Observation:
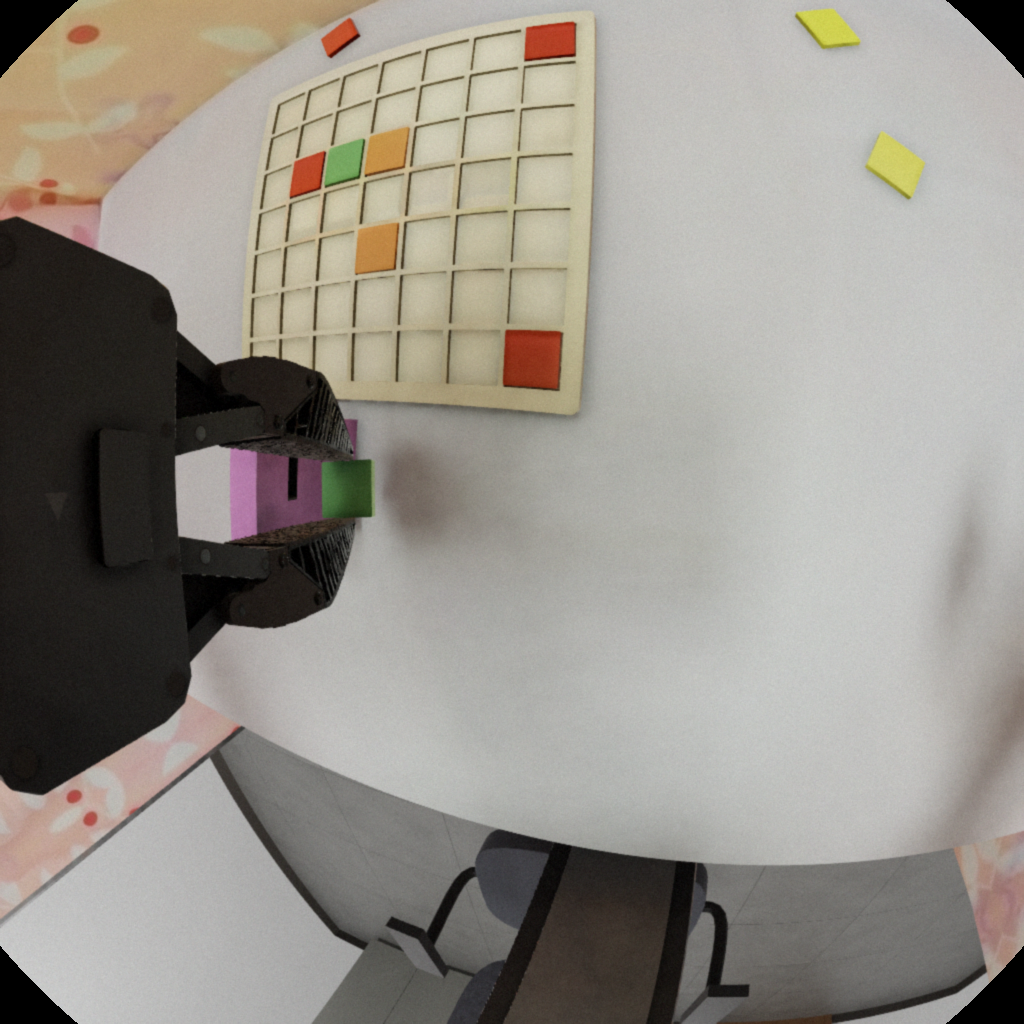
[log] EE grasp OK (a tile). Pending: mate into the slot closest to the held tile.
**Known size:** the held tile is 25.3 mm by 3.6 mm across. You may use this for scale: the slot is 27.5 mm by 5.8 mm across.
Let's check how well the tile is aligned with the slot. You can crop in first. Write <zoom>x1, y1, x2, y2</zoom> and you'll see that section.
<zoom>240, 390, 420, 570</zoom>
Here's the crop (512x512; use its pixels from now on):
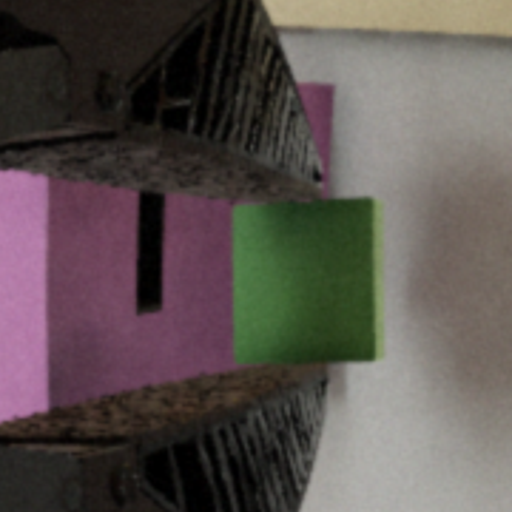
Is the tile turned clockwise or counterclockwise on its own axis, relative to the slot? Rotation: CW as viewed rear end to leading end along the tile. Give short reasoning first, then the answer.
Across its leading end, its midline runs from (238, 206) to (240, 363)
Matched to the slot, that would run from (232, 206) to (245, 362)
So it's rolled about 8° clockwise
=> clockwise
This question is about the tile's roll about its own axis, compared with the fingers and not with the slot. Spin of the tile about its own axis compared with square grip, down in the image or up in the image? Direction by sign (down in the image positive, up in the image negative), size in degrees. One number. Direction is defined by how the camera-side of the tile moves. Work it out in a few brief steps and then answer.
Across its leading end, its midline runs from (238, 206) to (240, 363)
Square in the fingers, that would run from (236, 206) to (241, 363)
So it's rolled about 2° up in the image
=> -2
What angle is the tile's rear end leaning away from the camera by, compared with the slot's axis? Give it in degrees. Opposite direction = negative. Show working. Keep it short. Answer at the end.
Leading end at (238, 284)
20 mm back along its center line: (348, 280)
If it were straight, that would be at (334, 301)
The difference has a component of 13.5 px away from the camera
At about 3.79 px/mm, that's 13.5 / 3.79 = 3.6 mm
Its rear end leans asin(3.6 / 20) = 10° that way, so its leading end points towards the camera
=> +10
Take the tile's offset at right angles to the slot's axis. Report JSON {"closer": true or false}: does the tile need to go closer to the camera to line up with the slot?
{"closer": true}
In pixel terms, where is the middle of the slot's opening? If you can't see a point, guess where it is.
(151, 223)
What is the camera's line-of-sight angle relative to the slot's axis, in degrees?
45
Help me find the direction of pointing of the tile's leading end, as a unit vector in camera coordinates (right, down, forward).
[-0.99, 0.02, 0.12]
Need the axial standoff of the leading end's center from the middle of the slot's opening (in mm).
17.3
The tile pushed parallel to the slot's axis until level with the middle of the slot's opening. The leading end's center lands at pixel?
(164, 271)
